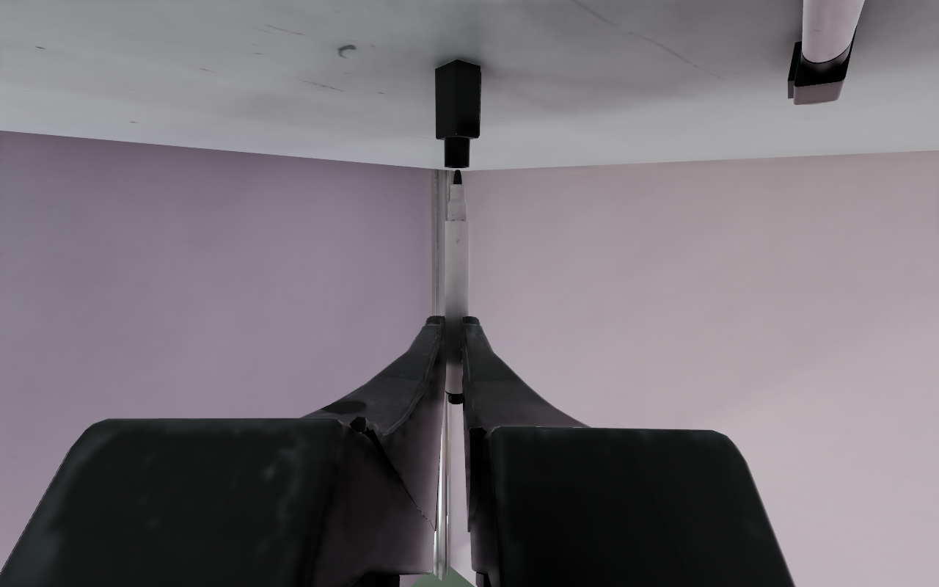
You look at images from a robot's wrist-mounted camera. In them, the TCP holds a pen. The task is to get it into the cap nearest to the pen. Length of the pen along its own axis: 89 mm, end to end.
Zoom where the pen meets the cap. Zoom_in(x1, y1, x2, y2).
zoom_in(390, 130, 510, 250)
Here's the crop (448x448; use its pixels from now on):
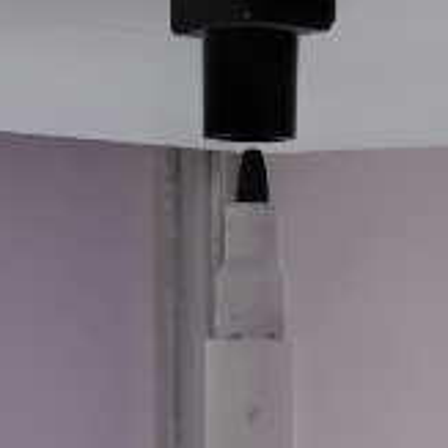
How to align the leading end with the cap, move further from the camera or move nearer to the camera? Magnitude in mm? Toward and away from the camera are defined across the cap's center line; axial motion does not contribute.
Unclear from this view: somewhere between 3.0 mm nearer and 13.0 mm further. A closer look or another angle would help.
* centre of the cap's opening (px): [249, 138]
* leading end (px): [252, 149]
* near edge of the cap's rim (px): [249, 136]
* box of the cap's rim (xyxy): [211, 135, 286, 141]
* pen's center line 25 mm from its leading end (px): [251, 408]
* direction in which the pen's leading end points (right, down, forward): [0.01, -0.99, -0.16]
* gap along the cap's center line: 1.2 mm
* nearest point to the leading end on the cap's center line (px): [249, 151]
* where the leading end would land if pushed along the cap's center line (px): [252, 136]
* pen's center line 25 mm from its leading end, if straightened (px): [251, 406]
